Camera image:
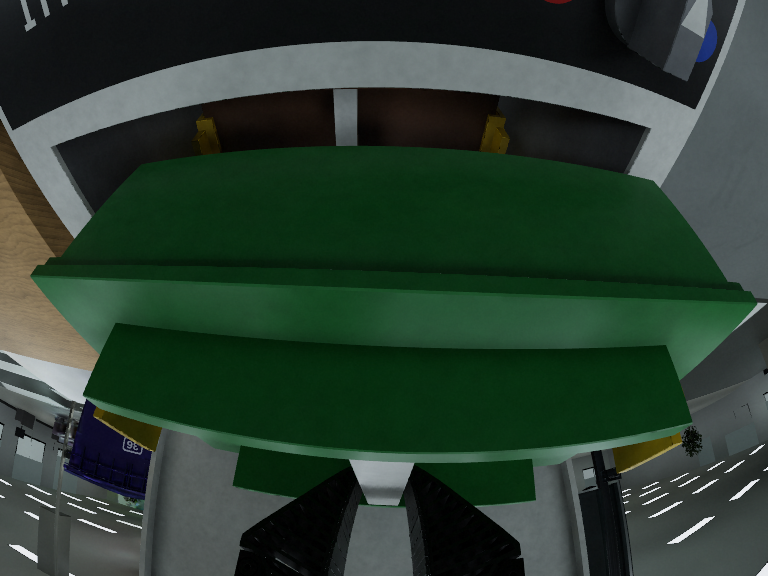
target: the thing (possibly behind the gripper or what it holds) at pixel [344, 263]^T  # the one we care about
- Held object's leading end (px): [392, 298]
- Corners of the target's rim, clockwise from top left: [50, 146], [652, 128], [524, 337], [189, 342]
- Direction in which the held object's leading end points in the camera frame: [0.05, -0.75, 0.66]
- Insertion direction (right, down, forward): [-0.04, -0.81, 0.58]
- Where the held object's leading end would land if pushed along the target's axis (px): [390, 262]

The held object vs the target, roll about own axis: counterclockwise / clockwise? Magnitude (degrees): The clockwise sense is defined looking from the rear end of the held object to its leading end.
1 deg counterclockwise

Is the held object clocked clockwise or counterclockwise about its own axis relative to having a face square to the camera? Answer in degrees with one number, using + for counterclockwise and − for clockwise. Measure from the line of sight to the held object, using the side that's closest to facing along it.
1

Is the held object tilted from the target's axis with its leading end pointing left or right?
Right

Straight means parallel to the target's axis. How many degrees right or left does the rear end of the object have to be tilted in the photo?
5° right.

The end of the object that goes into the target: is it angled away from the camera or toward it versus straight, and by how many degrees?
Away from the camera, 6°

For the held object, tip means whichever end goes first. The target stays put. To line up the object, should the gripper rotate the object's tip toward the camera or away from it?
Rotate the tip 6° toward the camera.
